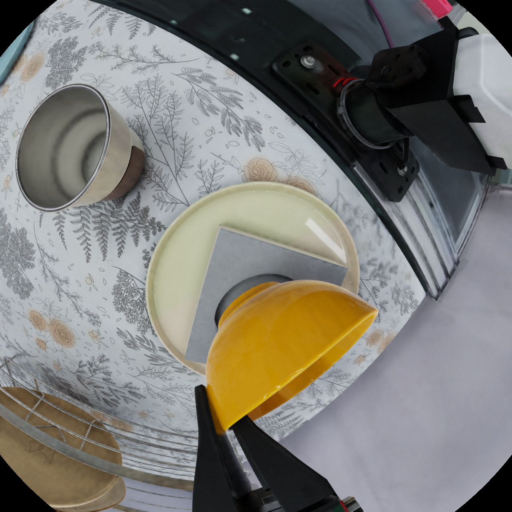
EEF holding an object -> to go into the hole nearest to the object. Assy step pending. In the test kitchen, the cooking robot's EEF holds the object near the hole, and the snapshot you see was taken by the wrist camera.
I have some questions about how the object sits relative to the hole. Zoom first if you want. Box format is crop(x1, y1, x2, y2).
crop(80, 110, 380, 410)
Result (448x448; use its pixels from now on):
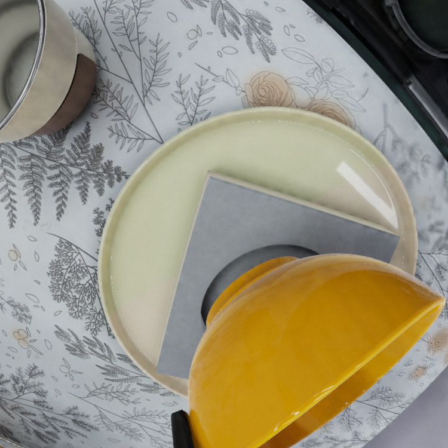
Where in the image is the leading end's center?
(258, 300)
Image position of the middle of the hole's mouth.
(276, 315)
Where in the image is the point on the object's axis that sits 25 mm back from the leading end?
(291, 342)
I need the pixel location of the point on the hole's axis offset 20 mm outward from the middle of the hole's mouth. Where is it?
(285, 334)
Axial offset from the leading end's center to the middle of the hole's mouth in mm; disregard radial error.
27 mm
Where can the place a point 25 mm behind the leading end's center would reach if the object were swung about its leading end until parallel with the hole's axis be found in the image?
(270, 331)
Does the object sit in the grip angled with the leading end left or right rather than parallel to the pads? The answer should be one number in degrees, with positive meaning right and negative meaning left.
-11
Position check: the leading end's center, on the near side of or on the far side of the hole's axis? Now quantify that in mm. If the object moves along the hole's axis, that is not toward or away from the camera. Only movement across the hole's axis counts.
Near side, 29 mm
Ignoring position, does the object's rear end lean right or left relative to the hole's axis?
Right
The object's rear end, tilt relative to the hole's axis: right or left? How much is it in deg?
Right, 14°
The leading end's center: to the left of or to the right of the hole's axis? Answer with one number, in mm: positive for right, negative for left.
-6
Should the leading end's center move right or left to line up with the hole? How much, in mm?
Right, 6 mm
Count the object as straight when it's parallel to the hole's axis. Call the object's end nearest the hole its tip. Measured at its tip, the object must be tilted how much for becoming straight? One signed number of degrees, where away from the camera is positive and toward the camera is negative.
+32°
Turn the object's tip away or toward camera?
away
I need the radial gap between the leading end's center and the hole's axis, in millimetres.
30 mm
